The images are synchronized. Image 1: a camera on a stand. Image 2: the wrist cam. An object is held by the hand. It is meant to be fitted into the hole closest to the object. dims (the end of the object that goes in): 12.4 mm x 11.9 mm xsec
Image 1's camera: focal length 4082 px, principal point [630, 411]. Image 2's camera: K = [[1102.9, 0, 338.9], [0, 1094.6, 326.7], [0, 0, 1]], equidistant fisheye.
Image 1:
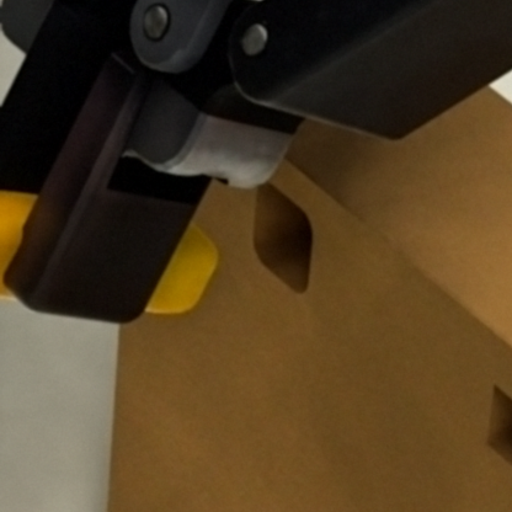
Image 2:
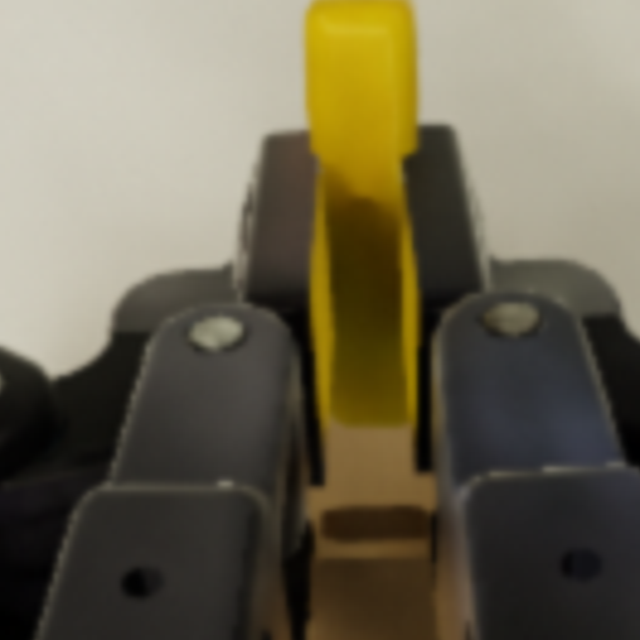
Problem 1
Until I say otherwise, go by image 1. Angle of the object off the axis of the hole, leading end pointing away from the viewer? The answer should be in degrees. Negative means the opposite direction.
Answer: 15

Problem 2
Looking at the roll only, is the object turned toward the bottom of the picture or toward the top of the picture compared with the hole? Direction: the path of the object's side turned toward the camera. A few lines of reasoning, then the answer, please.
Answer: Across its leading end, its midline runs from [175, 296] to [208, 232]
Matched to the hole, that would run from [177, 298] to [206, 229]
So it's rolled about 6° toward the bottom of the picture
So: Down

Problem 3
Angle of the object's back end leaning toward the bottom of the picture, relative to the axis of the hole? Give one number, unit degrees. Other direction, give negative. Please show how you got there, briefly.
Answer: Leading end at [192, 264]
30 mm back along its center line: [27, 246]
If it were straight, that would be at [6, 316]
The difference has a component of 61.5 px toward the top of the picture
At about 7.38 px/mm, that's 61.5 / 7.38 = 8.3 mm
Its back end leans asin(8.3 / 30) = 16° that way, so its leading end points toward the bottom of the picture
So: -16

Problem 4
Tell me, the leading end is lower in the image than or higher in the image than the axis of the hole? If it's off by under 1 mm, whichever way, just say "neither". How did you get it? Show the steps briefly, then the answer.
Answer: Leading end at [192, 264], hole at [282, 237]
Gap along the axis ≈ 15.2 mm
Pushed straight in, it lands at [281, 238]
Its miss has a component of 1.1 px toward the bottom of the picture
Scale that way ≈ 7.02 px/mm
Offset = 1.1 / 7.02 = 0.2 mm
So: neither
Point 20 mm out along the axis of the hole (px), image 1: [163, 271]
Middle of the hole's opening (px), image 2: [376, 523]
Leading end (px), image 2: [375, 409]
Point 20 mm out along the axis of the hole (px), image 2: [373, 372]
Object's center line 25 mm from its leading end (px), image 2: [368, 231]
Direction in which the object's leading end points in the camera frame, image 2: [0.05, 0.86, 0.51]
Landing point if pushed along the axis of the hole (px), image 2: [377, 522]

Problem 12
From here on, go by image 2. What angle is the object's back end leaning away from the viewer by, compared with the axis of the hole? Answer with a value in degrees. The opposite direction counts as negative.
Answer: -22

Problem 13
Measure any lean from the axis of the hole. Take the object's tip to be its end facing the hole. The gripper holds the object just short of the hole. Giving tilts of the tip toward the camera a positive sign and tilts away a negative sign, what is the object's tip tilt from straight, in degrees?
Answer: -22°
